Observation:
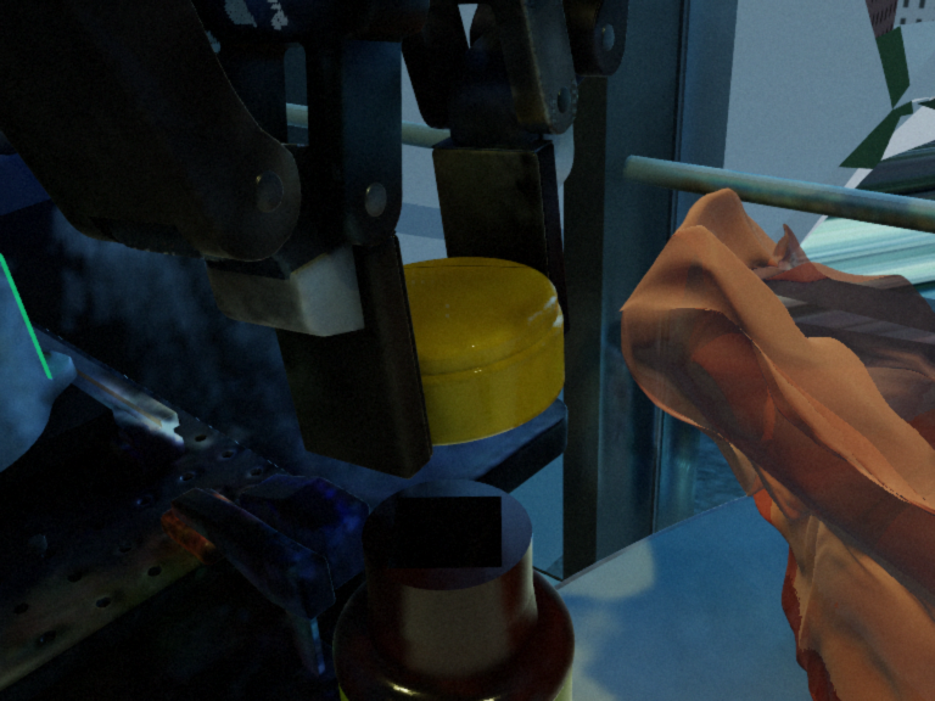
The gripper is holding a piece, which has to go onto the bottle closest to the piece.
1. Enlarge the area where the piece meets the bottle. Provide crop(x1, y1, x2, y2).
crop(120, 110, 670, 660)
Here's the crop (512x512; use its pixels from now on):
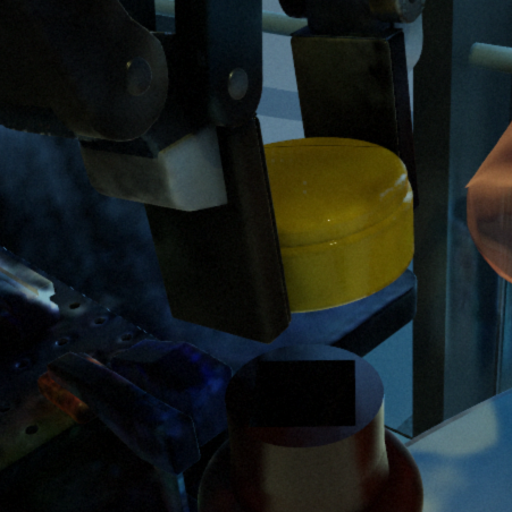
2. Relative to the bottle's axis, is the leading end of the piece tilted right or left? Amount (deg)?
Right, 4 deg
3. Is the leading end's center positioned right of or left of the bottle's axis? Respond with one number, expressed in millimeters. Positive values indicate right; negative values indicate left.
1.9
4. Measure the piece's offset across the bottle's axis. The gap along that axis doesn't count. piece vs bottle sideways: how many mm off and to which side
1.9 mm, right
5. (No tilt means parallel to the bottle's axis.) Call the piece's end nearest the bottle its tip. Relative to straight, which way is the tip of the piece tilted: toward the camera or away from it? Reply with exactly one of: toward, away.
toward
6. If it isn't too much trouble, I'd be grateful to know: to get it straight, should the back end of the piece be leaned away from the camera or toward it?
Toward
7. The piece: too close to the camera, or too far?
Too close
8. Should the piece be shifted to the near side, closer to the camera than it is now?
No
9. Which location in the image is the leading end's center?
[306, 255]
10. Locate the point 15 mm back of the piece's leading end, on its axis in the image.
[296, 181]
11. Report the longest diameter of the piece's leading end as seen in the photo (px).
216 px
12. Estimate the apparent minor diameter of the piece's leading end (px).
102 px
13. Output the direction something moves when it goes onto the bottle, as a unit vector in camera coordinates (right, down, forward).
[0.04, 0.88, 0.48]
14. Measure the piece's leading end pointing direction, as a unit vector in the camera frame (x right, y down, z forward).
[0.11, 0.89, 0.44]
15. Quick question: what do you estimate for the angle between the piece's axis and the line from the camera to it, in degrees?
62 deg
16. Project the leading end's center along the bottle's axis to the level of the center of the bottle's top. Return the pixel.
[314, 397]
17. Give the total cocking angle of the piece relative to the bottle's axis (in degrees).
5 deg
